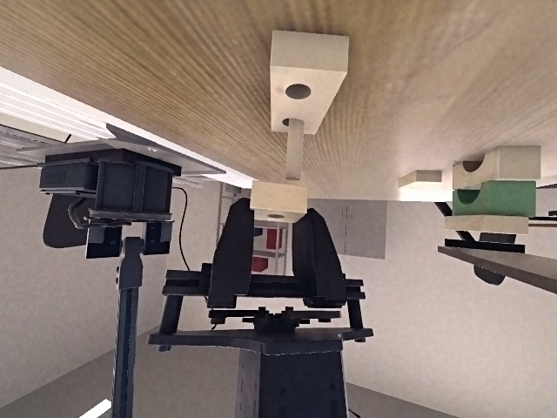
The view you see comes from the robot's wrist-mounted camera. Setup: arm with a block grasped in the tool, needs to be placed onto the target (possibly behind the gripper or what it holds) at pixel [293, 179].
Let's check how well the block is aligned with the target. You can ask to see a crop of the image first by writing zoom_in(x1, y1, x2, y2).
zoom_in(230, 150, 330, 250)
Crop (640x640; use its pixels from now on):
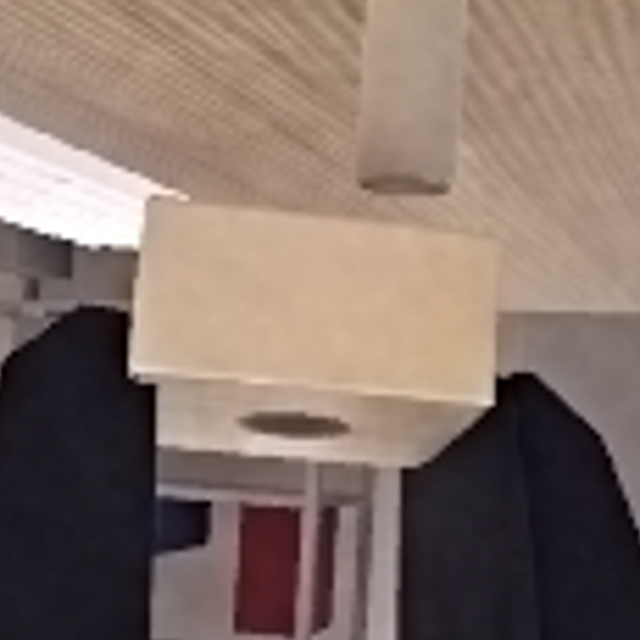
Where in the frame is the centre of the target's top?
(405, 189)
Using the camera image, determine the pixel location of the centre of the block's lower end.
(303, 268)
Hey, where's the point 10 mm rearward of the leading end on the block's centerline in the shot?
(296, 372)
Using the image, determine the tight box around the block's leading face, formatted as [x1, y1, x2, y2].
[137, 190, 505, 328]
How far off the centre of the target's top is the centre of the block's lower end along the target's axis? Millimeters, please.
7.6 mm
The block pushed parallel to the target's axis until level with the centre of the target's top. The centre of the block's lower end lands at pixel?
(308, 187)
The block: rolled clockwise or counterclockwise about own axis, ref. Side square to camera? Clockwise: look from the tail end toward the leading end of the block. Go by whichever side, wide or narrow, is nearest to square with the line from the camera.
Clockwise
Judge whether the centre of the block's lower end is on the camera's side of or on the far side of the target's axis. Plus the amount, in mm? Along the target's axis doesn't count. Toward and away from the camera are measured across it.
Hard to tell from this view: probably between 7.0 mm to the camera's side and 4.0 mm to the far side. A closer look or another angle would help.
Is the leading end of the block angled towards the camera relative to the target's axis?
No
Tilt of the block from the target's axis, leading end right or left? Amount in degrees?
0°
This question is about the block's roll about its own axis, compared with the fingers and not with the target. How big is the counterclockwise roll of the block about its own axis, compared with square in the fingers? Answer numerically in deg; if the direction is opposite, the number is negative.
10
